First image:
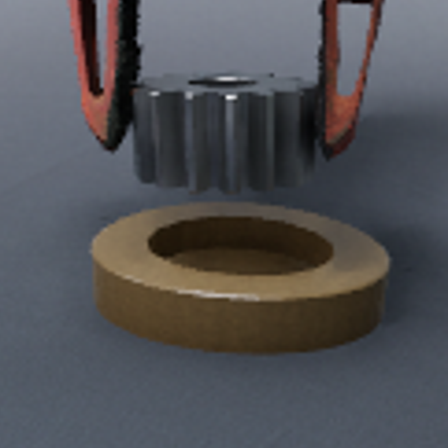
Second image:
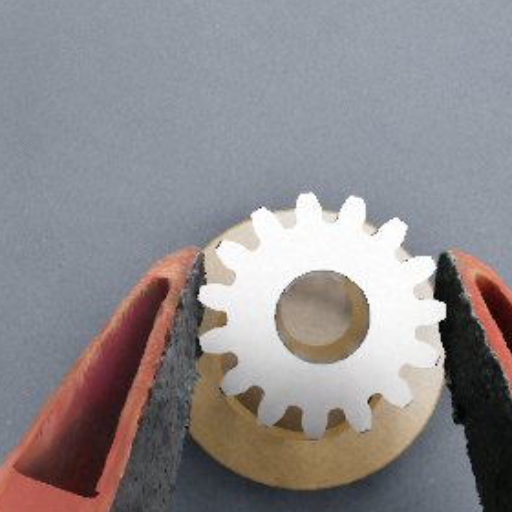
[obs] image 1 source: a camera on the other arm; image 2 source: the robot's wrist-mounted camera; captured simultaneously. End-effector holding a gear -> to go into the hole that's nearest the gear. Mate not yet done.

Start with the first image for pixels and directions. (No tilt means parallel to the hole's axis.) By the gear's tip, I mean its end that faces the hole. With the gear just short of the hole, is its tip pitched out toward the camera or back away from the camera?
Out toward the camera
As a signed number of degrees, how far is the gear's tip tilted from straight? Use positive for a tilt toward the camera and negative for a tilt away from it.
+3.1°
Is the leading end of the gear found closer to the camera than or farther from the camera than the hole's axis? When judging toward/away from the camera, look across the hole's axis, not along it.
closer
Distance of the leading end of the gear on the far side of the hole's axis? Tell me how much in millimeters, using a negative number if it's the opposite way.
-10.4
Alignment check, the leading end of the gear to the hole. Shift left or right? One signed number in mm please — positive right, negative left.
+4.2
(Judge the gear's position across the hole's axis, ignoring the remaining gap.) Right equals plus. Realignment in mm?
4.2 mm
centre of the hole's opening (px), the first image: (240,243)
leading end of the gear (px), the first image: (225,174)
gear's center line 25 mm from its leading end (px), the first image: (223,83)
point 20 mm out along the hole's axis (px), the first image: (243,177)
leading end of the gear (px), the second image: (316,310)
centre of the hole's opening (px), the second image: (303,352)
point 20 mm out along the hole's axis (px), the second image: (300,358)
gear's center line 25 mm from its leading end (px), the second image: (322,317)
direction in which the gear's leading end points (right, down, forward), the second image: [-0.03, 0.20, 0.98]
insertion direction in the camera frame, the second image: [0.02, 0.25, 0.97]
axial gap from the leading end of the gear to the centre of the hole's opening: 23.9 mm
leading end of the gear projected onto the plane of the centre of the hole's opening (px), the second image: (317,311)
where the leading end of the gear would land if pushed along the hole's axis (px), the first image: (223,256)
